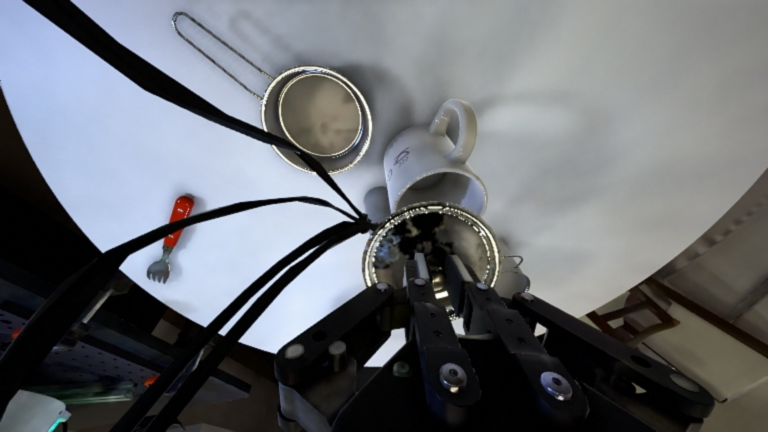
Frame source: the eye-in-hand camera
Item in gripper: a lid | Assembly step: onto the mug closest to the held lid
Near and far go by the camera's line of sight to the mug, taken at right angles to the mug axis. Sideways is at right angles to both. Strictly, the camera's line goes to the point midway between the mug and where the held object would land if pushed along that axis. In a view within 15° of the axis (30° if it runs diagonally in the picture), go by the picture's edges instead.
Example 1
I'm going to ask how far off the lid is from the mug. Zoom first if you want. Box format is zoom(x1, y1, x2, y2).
zoom(250, 110, 530, 390)
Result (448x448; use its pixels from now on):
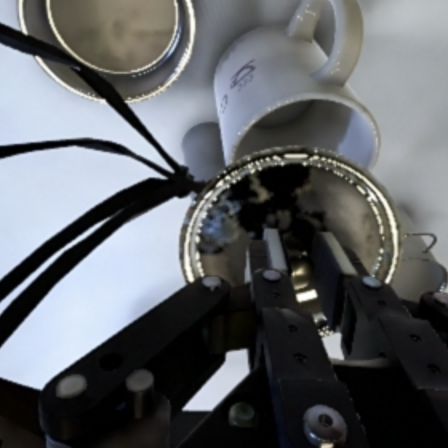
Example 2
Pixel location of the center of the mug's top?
(303, 163)
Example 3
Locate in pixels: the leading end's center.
(288, 250)
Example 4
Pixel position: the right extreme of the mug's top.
(381, 136)
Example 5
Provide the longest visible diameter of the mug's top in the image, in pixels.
159 px
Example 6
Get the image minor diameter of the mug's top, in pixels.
118 px
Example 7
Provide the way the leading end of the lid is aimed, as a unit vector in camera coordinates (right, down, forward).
[0.03, -0.32, 0.95]
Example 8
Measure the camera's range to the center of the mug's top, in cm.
21.5 cm
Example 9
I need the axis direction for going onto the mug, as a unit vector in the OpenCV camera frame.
[-0.08, -0.62, 0.78]
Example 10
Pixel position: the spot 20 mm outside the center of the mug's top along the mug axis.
(313, 187)
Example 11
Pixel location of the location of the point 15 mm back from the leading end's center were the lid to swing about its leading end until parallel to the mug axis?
(296, 278)
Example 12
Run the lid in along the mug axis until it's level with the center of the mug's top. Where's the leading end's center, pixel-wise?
(268, 180)
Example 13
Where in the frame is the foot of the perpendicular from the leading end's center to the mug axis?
(332, 231)
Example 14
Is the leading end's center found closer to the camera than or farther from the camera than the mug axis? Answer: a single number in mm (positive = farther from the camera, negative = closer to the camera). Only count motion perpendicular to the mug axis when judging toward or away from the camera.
3.6
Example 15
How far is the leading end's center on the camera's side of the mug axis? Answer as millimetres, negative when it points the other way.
-3.6
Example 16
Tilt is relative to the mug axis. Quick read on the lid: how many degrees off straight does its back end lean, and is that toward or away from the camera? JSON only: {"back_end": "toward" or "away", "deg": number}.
{"back_end": "toward", "deg": 21}
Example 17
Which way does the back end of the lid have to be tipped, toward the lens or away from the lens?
Away from the lens
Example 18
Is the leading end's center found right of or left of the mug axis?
left
